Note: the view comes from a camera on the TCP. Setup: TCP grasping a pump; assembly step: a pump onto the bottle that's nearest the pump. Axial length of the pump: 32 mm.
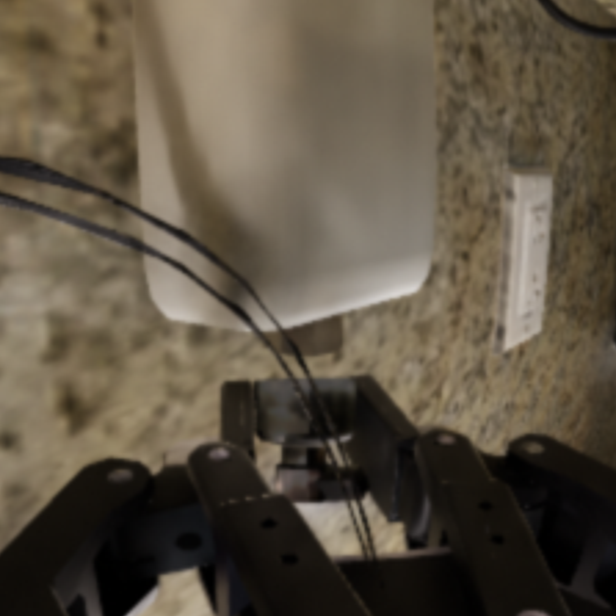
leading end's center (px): (304, 376)
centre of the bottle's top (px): (303, 344)
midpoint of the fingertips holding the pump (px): (297, 409)
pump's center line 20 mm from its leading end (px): (303, 457)
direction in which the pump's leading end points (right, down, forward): [0.00, -1.00, -0.06]
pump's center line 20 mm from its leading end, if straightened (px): (302, 449)
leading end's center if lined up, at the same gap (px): (303, 376)
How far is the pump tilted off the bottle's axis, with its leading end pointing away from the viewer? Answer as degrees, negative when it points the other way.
18
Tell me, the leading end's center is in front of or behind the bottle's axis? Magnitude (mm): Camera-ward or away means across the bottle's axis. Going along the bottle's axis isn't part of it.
Can't tell exactly from this view: probably between 7 mm in front and 3 mm behind. I'd look again from closer, or from another side.
